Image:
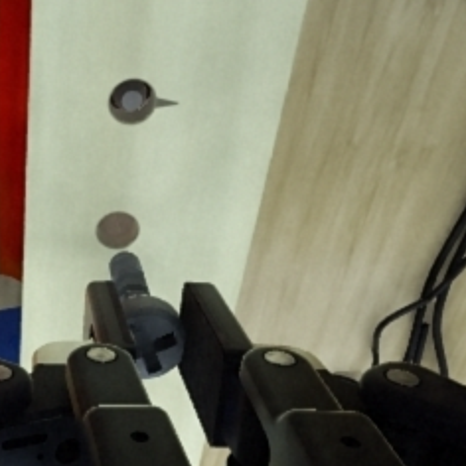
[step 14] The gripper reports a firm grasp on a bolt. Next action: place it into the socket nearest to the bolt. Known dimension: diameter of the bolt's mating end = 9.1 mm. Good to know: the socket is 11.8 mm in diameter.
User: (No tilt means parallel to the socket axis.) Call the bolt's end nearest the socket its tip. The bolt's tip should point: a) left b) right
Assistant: b

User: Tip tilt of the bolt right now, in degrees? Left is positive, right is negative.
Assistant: +2°

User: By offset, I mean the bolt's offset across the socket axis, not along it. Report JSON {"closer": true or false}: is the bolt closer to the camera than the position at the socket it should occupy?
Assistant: {"closer": false}

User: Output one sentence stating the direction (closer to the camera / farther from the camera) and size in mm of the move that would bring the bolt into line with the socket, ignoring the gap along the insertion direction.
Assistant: Move it 4 mm closer to the camera.

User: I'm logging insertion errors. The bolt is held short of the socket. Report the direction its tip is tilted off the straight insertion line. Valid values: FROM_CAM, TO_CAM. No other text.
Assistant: FROM_CAM

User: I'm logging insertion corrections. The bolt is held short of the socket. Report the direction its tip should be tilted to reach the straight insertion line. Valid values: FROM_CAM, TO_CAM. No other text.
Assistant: TO_CAM

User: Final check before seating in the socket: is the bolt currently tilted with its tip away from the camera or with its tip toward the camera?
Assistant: It is tilted with its tip 7° away from the camera.
